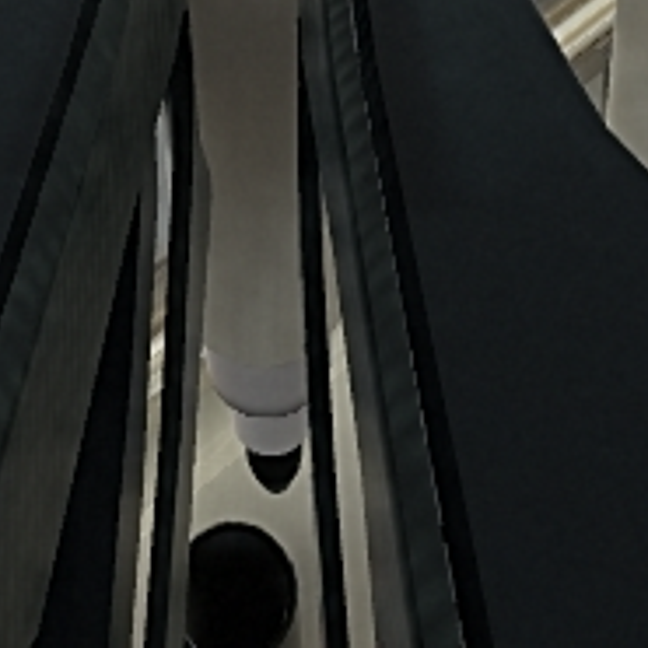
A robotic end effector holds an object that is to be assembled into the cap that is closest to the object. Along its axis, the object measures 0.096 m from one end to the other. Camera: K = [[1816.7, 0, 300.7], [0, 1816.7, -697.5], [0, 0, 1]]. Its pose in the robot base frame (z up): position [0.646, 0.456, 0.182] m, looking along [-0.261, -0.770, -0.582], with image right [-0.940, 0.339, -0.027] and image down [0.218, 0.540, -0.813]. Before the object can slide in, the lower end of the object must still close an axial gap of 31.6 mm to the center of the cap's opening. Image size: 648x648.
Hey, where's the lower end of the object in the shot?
(276, 483)

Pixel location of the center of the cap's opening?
(231, 592)

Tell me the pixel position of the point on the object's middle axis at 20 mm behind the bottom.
(265, 290)

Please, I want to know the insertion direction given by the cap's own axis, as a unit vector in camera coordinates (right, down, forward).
[0.03, 0.81, 0.58]

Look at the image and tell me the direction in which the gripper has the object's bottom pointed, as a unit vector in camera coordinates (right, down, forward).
[0.03, 0.90, 0.44]

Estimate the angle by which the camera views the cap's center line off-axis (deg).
19

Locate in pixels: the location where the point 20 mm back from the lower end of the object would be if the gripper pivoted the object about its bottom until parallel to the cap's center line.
(265, 343)

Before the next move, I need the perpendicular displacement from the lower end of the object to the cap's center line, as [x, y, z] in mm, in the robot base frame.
[3.0, -5.9, 0.0]

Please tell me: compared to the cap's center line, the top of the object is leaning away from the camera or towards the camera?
Away

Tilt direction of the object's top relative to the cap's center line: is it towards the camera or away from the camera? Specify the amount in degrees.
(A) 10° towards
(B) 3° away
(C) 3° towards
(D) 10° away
D

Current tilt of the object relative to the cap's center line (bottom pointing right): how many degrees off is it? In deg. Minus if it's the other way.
-1

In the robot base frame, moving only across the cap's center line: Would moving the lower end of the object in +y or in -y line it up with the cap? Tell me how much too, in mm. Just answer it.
5.9 mm -y

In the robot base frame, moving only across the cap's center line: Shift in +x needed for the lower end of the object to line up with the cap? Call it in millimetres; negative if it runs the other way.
3.0

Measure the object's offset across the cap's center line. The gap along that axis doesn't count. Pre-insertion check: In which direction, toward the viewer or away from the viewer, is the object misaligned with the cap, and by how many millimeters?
Toward the viewer, 5.2 mm
